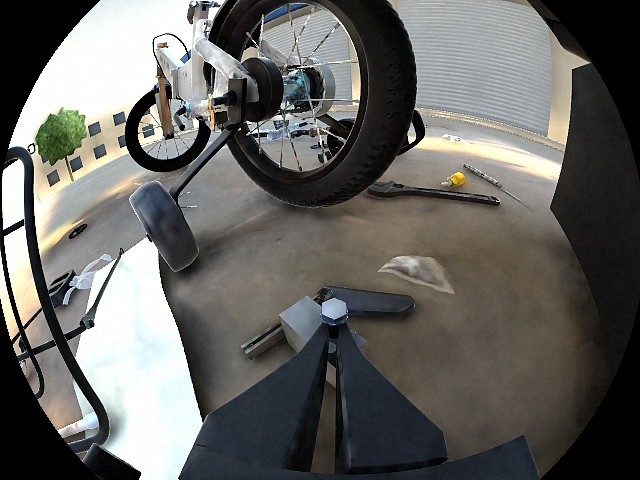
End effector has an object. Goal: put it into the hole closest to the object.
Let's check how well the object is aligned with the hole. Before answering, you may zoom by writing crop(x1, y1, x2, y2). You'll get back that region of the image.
crop(280, 280, 380, 380)
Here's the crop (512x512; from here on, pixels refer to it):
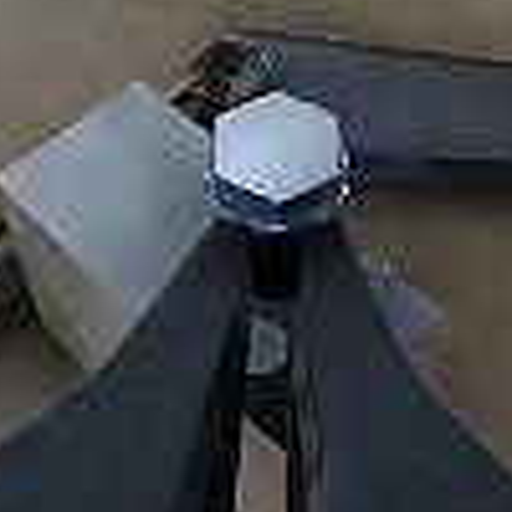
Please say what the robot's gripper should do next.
Tilt the object's tail end 2 degrees to the left, pivoting on its lower end. Move the object 2 mm to the left and 2 mm toward the viewer. Then push it straight in.
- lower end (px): [274, 276]
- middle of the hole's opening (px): [256, 346]
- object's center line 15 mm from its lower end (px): [276, 190]
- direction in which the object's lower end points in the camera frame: [0.03, 0.81, 0.59]
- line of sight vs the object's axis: 30 degrees
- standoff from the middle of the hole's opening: 11 mm
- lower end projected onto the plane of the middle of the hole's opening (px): [276, 330]
